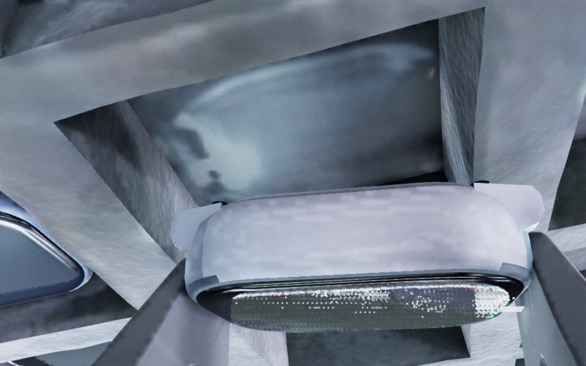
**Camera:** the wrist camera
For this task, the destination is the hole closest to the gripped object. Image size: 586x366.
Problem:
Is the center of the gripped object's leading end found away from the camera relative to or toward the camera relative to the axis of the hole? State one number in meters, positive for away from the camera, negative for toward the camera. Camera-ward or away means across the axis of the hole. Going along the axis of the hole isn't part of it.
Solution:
-0.0033
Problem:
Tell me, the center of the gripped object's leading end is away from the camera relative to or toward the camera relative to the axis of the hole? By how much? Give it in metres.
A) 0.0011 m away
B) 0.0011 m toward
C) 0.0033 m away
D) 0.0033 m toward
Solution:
D
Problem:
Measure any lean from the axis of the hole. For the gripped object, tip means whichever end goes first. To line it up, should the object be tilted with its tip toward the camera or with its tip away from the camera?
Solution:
Tilt it 14° with its tip away from the camera.
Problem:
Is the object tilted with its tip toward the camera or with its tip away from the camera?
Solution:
It's tilted 14° with its tip toward the camera.
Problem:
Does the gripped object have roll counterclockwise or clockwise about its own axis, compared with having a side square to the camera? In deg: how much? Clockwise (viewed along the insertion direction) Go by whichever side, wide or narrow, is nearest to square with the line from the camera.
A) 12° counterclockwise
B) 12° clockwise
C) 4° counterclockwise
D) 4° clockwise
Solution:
C
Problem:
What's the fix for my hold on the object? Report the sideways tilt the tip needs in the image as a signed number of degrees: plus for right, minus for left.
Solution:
-7°
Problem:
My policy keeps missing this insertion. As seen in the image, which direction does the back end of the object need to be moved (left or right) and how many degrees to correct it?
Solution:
Right, 7 degrees
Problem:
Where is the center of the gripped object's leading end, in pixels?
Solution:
(352,221)
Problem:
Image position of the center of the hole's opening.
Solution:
(304,197)
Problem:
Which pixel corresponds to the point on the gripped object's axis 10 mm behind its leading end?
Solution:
(355,284)
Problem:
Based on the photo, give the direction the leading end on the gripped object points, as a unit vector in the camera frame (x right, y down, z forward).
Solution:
[0.00, -0.91, 0.41]
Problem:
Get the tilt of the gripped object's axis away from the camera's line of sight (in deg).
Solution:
70
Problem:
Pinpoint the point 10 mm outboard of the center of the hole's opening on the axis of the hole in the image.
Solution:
(311,246)
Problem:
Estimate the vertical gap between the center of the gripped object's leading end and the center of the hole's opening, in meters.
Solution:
0.0086
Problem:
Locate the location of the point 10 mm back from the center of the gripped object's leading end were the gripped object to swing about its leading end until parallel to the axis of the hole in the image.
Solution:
(363,278)
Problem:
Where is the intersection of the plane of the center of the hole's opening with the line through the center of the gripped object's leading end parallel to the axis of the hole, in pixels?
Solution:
(343,178)
